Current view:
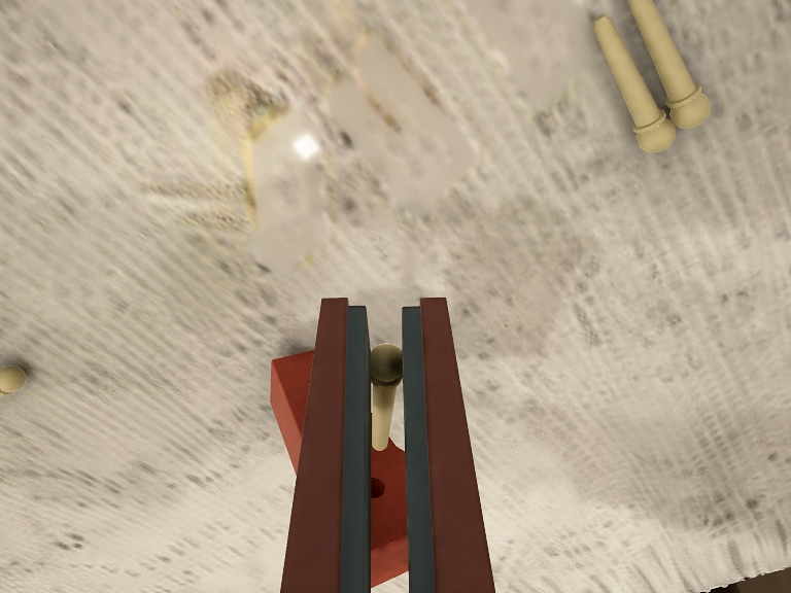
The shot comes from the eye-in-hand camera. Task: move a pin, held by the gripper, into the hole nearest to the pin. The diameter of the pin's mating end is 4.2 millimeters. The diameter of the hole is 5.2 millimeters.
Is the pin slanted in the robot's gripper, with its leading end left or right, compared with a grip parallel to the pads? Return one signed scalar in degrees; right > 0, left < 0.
-5

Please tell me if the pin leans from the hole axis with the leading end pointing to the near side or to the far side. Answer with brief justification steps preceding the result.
If it were straight, the pin would be seen about 39° from end-on
It's seen about 35° from end-on
Its rear end leans 39 - 35 = 4° to the near side, so its leading end points to the far side
Answer: Far side

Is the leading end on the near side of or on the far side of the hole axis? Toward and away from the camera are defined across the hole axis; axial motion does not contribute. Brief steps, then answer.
Leading end at (379, 446), hole at (373, 487)
Gap along the axis ≈ 7.1 mm
Pushed straight in, it lands at (375, 466)
Its miss has a component of 21.1 px to the far side
Scale that way ≈ 3.8 px/mm
Offset = 21.1 / 3.8 = 5.6 mm
Answer: Far side

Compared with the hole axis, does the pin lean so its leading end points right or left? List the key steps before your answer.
Leading end at (379, 446)
30 mm back along its center line: (387, 350)
If it were straight, that would be at (400, 344)
The difference has a component of 11.2 px left
At about 5.37 px/mm, that's 11.2 / 5.37 = 2.1 mm
Its rear end leans asin(2.1 / 30) = 4° that way, so its leading end points right
Answer: Right

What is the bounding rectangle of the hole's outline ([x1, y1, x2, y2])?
[361, 477, 385, 498]

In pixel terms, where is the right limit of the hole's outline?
(385, 490)

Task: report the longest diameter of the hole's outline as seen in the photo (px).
24 px

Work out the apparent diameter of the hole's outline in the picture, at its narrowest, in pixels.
20 px

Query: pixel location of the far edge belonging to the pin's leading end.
(380, 439)

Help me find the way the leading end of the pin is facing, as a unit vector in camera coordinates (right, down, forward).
[-0.07, 0.76, 0.65]

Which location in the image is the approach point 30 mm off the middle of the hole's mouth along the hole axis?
(393, 392)
